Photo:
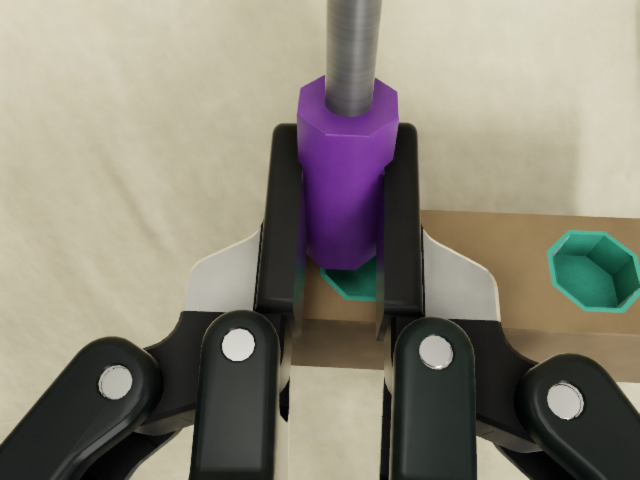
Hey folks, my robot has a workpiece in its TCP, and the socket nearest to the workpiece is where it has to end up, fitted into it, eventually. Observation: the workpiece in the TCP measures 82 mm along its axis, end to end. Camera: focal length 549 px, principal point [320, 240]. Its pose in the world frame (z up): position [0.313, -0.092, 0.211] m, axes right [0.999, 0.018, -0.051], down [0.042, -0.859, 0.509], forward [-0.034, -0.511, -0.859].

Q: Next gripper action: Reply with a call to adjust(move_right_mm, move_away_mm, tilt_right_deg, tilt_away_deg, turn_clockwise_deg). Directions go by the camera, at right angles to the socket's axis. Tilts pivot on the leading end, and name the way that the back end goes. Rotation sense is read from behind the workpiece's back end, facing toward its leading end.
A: adjust(6.0, -2.5, 0, -8, 0)
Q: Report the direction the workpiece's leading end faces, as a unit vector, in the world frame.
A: [-0.01, -0.93, -0.37]
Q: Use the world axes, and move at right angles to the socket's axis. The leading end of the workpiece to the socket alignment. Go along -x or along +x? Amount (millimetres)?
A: 5.9 mm +x
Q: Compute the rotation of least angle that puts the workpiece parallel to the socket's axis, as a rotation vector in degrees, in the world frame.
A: [8, 0, 0]
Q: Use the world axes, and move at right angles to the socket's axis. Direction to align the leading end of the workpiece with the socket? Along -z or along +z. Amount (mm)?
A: 2.5 mm +z
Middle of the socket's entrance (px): [365, 259]
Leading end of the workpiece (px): [340, 239]
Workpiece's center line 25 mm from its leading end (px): [345, 157]
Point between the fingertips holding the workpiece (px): [344, 147]
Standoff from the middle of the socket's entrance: 4.0 mm
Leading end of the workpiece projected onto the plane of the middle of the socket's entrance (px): [339, 247]
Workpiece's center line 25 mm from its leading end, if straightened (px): [343, 172]
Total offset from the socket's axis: 6.5 mm
